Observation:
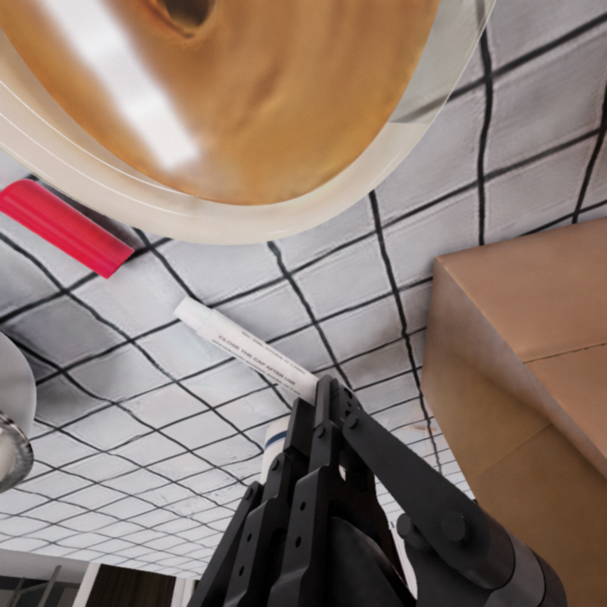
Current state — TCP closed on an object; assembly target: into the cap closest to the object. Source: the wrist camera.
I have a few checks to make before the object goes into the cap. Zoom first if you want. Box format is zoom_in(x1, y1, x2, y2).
zoom_in(80, 190, 320, 430)
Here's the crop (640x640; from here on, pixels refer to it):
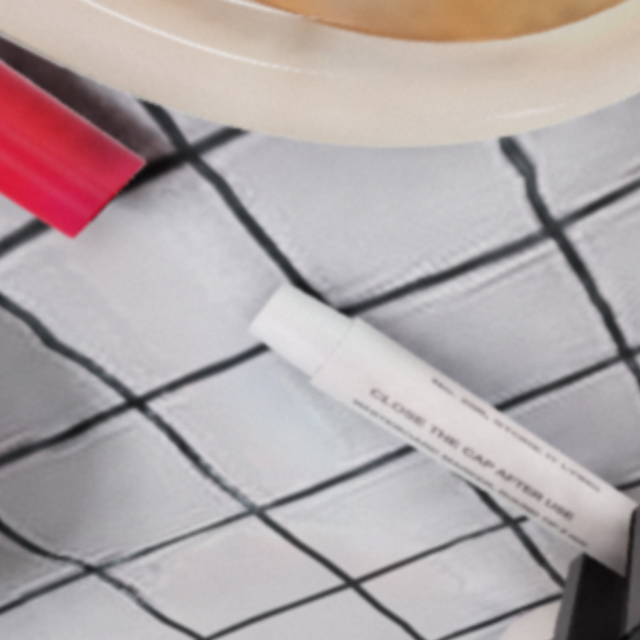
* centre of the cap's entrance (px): (110, 200)
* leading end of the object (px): (265, 305)
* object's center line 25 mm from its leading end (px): (381, 379)
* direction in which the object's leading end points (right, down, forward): [-0.75, -0.58, -0.31]
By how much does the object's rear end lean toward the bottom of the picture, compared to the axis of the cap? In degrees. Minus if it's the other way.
-1
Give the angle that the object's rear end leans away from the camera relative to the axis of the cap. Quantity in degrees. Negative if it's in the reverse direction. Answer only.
-14
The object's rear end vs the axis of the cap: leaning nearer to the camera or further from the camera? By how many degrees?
14° nearer
